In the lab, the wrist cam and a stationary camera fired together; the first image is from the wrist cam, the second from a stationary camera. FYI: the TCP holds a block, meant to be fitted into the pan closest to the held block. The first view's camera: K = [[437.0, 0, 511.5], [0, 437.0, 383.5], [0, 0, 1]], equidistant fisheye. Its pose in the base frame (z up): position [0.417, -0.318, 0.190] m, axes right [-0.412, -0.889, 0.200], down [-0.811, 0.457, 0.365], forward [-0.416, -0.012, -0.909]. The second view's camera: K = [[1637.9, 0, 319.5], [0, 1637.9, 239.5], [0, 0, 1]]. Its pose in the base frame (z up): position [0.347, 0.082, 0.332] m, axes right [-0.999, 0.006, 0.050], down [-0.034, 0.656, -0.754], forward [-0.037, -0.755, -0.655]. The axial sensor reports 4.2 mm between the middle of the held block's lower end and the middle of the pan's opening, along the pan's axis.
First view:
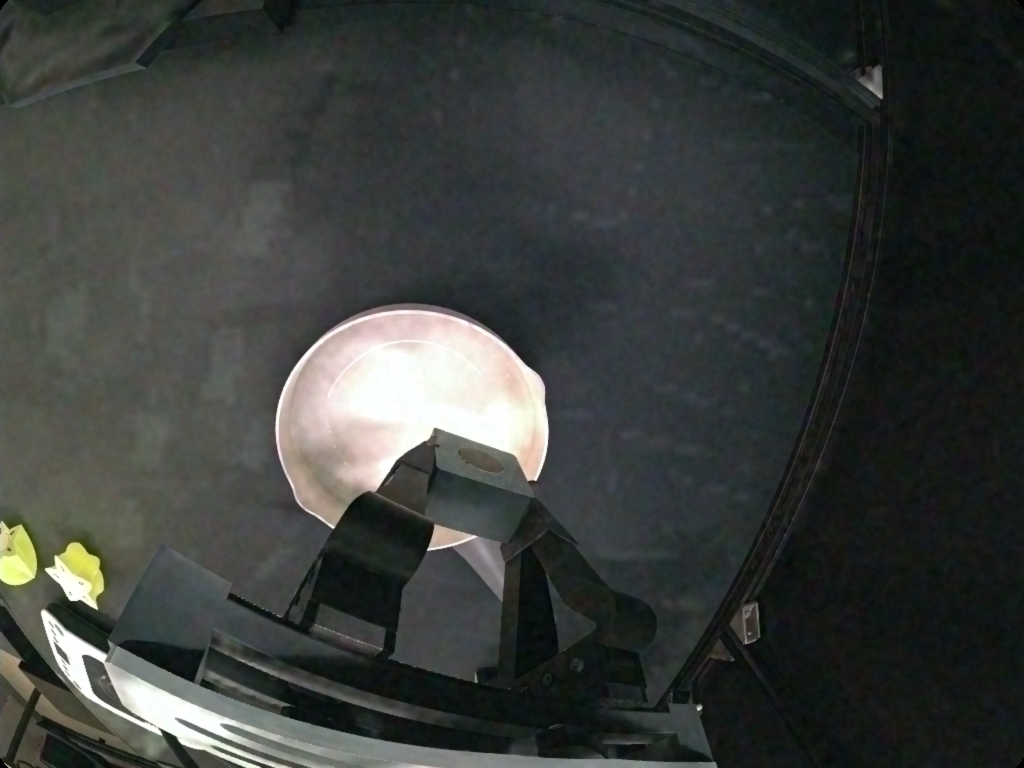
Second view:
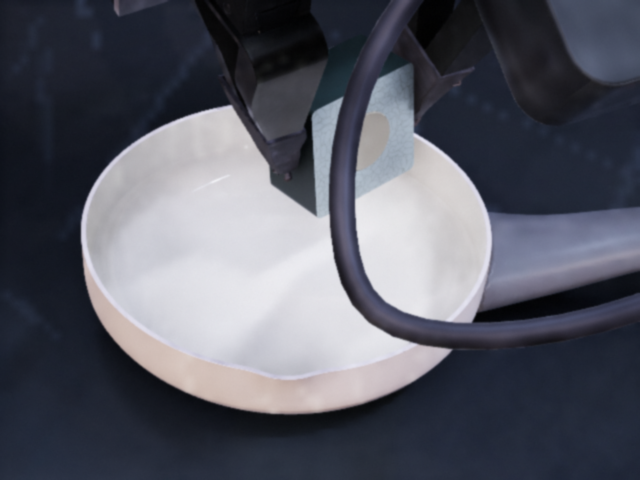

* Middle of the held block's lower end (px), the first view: (465, 462)
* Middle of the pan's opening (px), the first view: (409, 445)
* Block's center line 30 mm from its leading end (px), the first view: (474, 499)
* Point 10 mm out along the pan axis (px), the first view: (409, 458)
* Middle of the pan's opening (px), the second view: (283, 225)
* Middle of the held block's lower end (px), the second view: (342, 177)
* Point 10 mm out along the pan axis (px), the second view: (284, 197)
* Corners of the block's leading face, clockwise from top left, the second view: (270, 187), (366, 137), (413, 167), (317, 220)
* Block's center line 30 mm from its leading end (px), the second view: (339, 91)
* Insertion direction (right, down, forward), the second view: [-0.05, 0.75, 0.66]
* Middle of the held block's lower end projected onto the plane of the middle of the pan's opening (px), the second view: (341, 188)
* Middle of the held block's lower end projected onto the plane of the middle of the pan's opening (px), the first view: (464, 457)

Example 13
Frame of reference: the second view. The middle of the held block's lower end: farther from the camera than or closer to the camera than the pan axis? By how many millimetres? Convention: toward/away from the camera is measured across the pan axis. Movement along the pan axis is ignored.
Farther, 18 mm

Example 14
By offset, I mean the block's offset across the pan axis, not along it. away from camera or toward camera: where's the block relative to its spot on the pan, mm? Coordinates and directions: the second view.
away from camera, 18 mm

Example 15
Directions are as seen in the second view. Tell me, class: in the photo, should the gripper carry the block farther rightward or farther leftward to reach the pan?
It should carry it farther leftward.

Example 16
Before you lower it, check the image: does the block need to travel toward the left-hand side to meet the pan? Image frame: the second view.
Yes

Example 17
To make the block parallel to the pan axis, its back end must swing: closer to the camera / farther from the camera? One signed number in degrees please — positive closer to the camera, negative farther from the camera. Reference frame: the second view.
2

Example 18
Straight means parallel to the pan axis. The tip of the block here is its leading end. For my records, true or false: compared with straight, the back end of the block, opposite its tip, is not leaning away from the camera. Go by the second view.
False

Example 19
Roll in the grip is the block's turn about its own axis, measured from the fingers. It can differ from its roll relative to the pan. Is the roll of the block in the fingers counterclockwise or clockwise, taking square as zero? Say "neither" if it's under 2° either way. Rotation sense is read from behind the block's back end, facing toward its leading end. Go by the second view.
Counterclockwise
